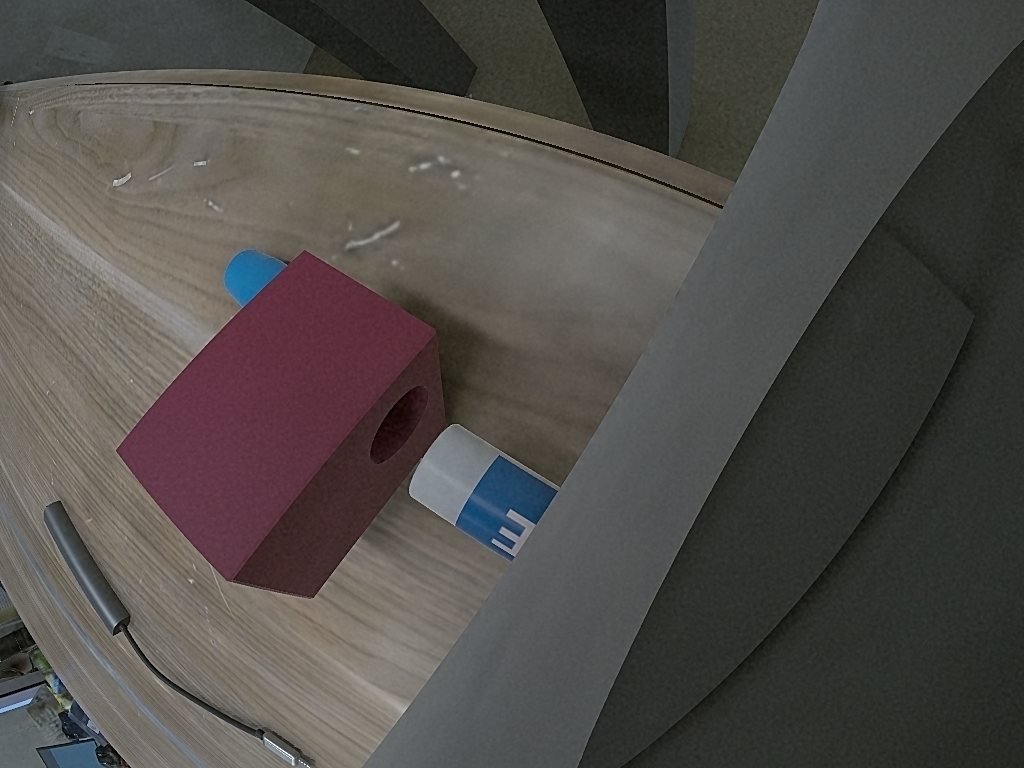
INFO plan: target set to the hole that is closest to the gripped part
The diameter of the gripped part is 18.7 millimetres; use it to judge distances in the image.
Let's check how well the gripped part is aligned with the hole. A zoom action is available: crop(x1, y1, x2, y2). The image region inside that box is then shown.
crop(320, 280, 630, 590)
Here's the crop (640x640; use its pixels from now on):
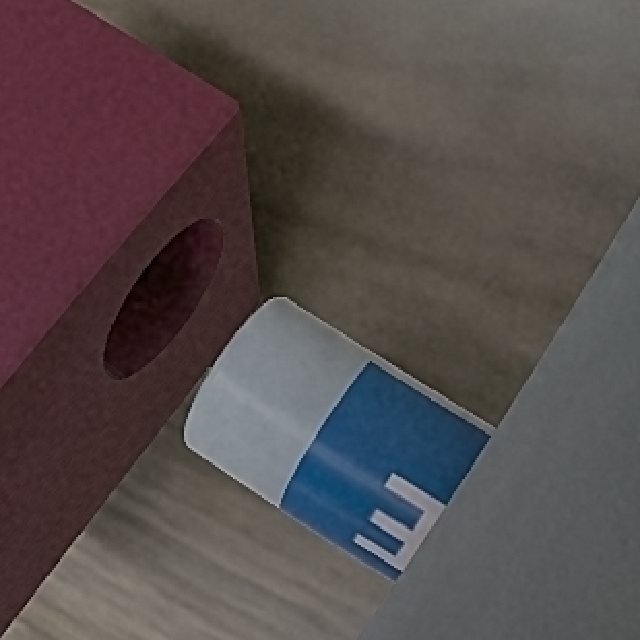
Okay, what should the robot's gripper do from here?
Move the gripped part 2.0 mm up in the image and 2.4 mm away from the camera. Then guide it straight in.
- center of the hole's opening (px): (165, 299)
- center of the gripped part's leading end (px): (233, 370)
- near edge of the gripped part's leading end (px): (215, 358)
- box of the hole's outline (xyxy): [103, 217, 223, 379]
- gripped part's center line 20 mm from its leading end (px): (397, 475)
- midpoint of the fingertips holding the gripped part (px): (530, 521)
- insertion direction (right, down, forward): [-0.84, -0.51, 0.20]
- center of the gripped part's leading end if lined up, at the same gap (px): (249, 357)
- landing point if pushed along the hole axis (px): (148, 311)
